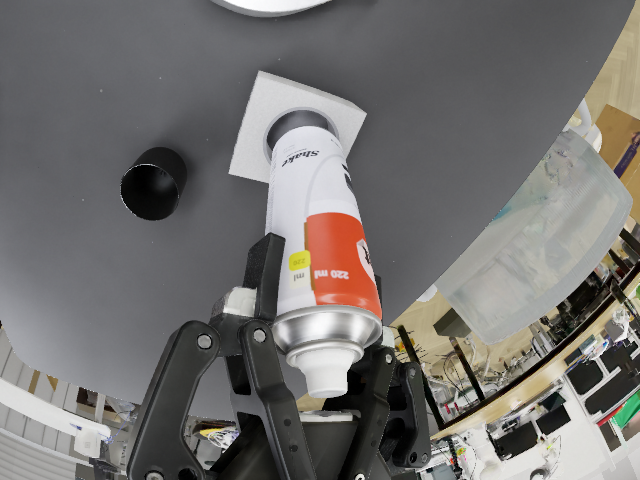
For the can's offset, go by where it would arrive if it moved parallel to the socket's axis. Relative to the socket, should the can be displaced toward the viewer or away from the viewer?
Toward the viewer
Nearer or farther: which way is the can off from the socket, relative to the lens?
Farther
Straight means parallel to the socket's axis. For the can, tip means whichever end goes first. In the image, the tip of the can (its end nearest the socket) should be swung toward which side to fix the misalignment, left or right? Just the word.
left
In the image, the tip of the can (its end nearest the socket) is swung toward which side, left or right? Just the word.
right
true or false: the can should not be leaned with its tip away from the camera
false
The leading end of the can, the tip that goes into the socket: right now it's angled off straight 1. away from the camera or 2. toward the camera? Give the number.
2
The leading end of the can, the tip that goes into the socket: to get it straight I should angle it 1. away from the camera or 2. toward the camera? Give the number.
1
